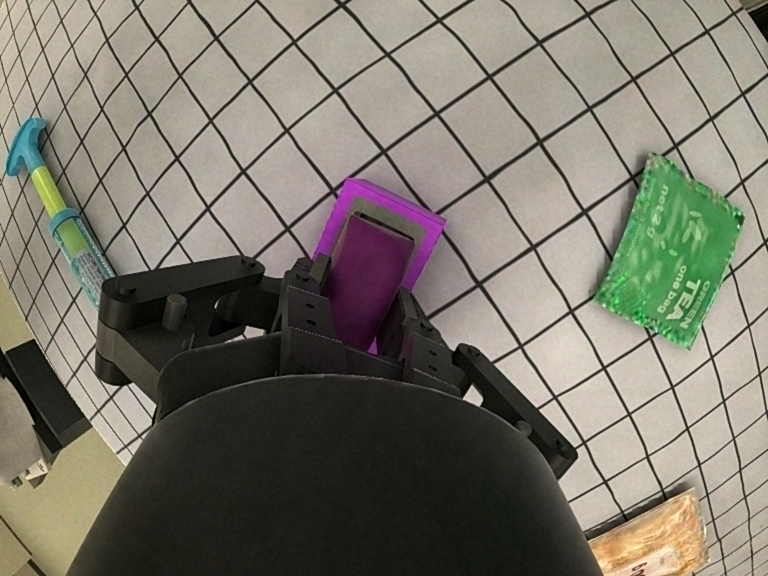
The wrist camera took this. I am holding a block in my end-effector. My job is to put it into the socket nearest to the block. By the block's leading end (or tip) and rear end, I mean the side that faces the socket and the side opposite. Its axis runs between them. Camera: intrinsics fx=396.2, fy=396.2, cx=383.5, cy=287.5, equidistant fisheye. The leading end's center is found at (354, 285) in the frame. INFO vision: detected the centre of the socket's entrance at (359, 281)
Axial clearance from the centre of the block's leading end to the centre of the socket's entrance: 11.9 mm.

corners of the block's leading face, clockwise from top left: (350, 212), (410, 239), (358, 352), (300, 330)
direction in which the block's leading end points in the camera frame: [-0.09, -0.25, 0.96]
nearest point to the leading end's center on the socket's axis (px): (353, 287)
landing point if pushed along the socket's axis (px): (360, 280)
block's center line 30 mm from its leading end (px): (355, 303)
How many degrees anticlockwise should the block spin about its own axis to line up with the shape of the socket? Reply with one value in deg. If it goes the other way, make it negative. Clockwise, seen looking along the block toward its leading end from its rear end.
-1
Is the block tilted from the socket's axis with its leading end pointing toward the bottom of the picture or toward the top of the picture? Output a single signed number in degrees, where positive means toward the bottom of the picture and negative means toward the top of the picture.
0
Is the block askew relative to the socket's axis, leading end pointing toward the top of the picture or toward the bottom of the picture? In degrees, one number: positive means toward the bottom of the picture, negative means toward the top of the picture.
0
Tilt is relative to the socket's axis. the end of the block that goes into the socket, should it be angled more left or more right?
right
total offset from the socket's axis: 0.9 mm
